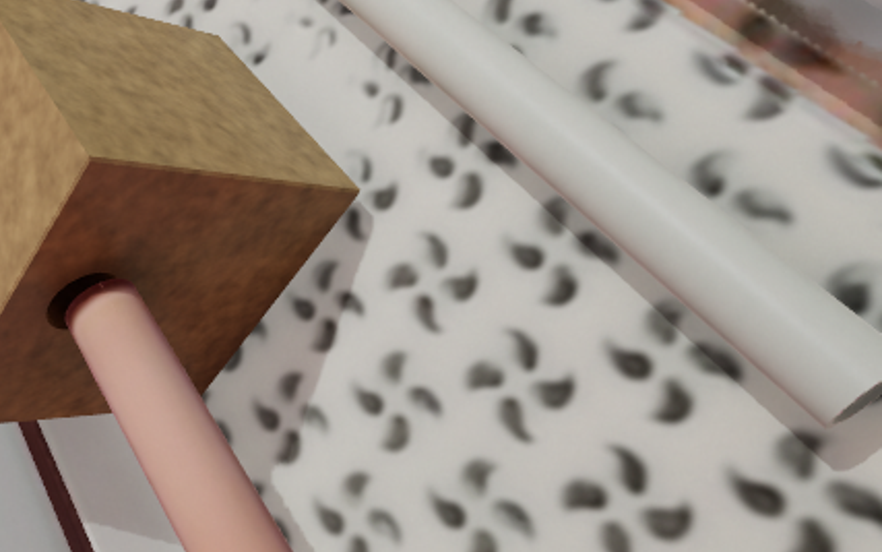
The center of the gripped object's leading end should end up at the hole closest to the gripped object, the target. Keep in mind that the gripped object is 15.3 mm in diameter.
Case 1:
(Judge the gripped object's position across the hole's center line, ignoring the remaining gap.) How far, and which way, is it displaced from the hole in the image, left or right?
3 mm right

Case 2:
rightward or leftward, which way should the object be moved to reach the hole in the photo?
leftward

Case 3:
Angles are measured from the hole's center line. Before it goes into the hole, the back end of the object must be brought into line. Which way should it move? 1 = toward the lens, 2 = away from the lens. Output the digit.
1
